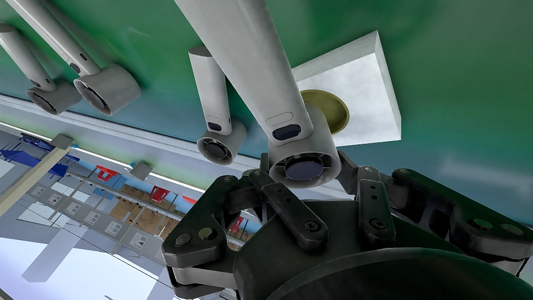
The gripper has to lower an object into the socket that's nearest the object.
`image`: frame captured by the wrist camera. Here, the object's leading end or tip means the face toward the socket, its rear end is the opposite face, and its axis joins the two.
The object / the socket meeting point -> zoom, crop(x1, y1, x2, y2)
crop(230, 40, 380, 190)
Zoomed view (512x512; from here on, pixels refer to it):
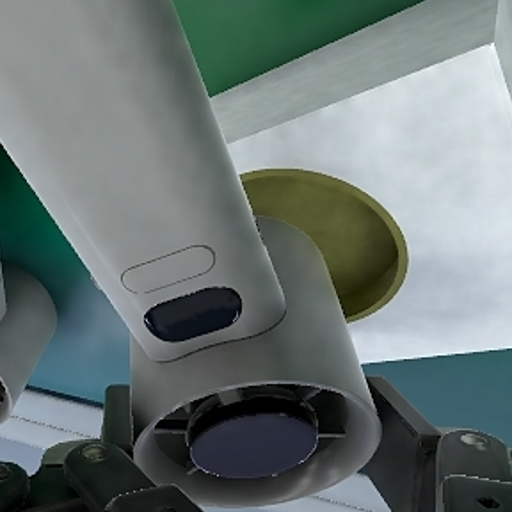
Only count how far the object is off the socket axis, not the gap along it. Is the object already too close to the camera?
No
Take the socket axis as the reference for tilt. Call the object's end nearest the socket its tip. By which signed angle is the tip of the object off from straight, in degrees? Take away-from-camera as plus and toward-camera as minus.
+7°
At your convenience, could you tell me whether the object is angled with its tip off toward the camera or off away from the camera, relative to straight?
Away
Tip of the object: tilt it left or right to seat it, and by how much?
Right by 21°
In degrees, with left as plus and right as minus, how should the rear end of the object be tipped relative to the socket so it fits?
+21°
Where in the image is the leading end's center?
(226, 289)
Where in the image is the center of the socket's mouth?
(291, 257)
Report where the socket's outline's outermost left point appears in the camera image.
(195, 229)
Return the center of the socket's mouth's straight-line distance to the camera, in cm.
19.7 cm
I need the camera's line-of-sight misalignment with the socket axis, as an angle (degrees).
47
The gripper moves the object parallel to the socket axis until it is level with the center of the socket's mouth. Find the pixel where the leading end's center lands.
(239, 252)
